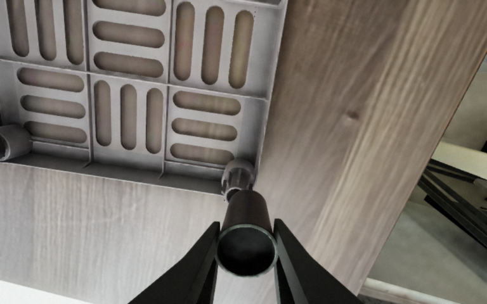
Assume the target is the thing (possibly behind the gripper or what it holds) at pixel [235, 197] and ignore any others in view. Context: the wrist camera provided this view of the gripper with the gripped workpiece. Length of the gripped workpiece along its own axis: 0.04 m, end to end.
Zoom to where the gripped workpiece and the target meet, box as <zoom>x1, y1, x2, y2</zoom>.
<zoom>190, 170, 290, 270</zoom>
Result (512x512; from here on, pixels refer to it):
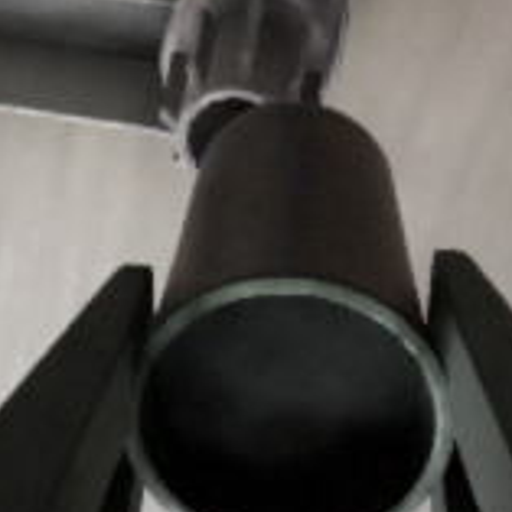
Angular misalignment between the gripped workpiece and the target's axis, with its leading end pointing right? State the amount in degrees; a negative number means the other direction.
-0.5
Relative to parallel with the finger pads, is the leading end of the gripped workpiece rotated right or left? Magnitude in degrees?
Right, 0.2°
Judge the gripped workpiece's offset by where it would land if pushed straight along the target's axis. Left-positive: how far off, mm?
-7.7 mm
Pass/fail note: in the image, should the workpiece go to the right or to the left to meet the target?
To the left
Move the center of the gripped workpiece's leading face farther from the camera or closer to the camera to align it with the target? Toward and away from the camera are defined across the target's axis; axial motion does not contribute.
Closer
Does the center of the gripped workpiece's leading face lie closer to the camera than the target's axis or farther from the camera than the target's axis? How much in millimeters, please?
Farther, 2.3 mm
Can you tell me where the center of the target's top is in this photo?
(233, 140)
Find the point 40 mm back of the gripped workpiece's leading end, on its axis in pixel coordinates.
(287, 425)
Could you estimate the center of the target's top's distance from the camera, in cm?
14.0 cm
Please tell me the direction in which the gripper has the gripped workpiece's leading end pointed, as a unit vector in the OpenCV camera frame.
[0.03, -0.27, 0.96]
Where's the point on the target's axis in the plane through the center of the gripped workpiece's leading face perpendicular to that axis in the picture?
(230, 159)
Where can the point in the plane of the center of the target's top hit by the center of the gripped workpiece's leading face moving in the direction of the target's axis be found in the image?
(295, 165)
